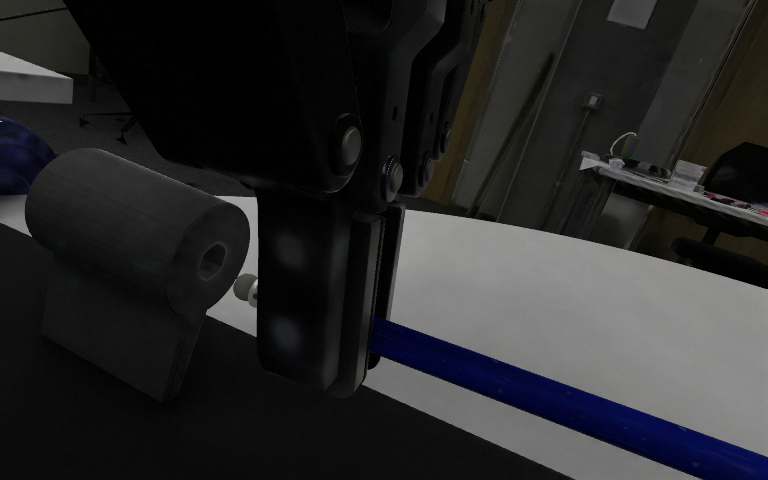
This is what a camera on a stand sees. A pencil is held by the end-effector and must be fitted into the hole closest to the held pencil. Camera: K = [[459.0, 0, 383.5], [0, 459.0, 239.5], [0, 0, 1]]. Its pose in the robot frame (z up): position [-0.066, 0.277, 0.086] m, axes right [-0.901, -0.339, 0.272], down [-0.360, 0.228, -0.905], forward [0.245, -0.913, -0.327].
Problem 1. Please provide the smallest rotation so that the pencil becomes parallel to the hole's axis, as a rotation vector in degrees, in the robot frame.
[0, -5, 0]

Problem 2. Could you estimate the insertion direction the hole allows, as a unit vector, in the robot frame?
[1.00, 0.00, 0.00]

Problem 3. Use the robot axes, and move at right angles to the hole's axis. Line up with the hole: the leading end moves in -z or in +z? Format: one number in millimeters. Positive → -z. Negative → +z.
-3.2

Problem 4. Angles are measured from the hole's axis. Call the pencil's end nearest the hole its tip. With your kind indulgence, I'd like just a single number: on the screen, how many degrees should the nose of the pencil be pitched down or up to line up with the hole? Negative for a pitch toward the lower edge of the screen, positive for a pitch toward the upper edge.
+4°

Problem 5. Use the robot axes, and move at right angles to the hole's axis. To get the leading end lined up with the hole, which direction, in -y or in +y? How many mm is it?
+y, 0.8 mm

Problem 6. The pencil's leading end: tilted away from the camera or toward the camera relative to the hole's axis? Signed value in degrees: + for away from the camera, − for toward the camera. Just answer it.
+3

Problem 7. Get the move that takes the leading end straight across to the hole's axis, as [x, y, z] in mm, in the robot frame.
[0.0, 0.8, 3.2]

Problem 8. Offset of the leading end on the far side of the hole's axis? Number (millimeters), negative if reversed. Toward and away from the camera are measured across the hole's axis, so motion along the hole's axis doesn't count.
+2.4

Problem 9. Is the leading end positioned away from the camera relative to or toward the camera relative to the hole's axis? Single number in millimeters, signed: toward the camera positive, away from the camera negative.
-2.4

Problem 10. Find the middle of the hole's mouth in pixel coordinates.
(212, 261)

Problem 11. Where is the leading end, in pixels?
(236, 283)

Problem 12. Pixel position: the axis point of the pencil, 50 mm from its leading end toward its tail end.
(449, 362)

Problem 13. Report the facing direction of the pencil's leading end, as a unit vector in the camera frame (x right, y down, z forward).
[-0.92, -0.28, 0.28]

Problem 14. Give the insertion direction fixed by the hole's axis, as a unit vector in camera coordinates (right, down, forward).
[-0.90, -0.36, 0.24]

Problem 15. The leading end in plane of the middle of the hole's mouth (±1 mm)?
No

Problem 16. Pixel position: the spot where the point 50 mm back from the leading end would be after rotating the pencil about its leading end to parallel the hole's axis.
(443, 379)

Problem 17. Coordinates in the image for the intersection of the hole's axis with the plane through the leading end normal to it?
(236, 272)

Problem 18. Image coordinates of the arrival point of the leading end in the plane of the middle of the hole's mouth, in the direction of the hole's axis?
(213, 272)
